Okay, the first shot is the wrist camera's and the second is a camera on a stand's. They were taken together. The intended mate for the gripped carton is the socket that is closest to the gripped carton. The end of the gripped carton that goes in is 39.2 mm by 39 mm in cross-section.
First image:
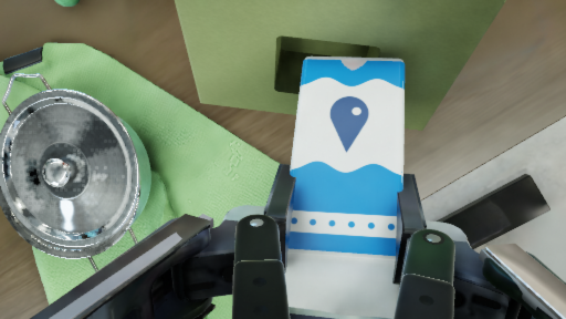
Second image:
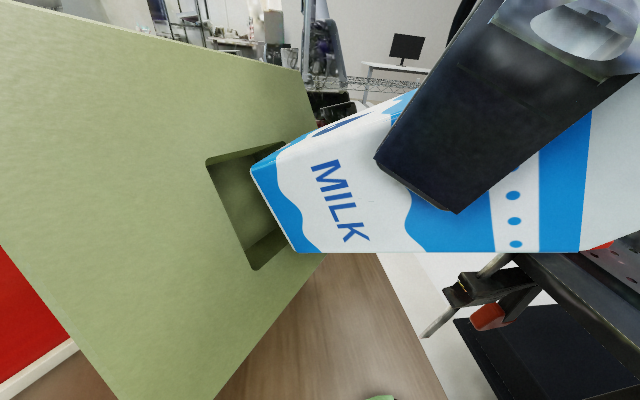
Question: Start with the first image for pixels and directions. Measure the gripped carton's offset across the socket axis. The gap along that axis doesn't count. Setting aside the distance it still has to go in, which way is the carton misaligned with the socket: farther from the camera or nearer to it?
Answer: Farther
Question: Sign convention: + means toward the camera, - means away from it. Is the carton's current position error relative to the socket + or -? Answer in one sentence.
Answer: The error is -.
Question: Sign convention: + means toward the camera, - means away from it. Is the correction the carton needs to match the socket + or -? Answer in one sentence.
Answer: The correction is +.
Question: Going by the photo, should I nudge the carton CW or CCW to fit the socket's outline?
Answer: Nudge it 10.0° CW.
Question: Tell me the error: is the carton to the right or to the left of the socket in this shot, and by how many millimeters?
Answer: To the right, 12.7 millimeters
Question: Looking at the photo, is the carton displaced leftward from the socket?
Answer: No
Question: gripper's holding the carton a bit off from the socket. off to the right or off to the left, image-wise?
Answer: to the right
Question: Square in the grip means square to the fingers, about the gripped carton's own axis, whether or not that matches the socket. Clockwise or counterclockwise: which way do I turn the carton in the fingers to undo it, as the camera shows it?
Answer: clockwise
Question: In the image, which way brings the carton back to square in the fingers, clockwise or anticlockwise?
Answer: clockwise
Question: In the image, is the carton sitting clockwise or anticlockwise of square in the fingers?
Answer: anticlockwise
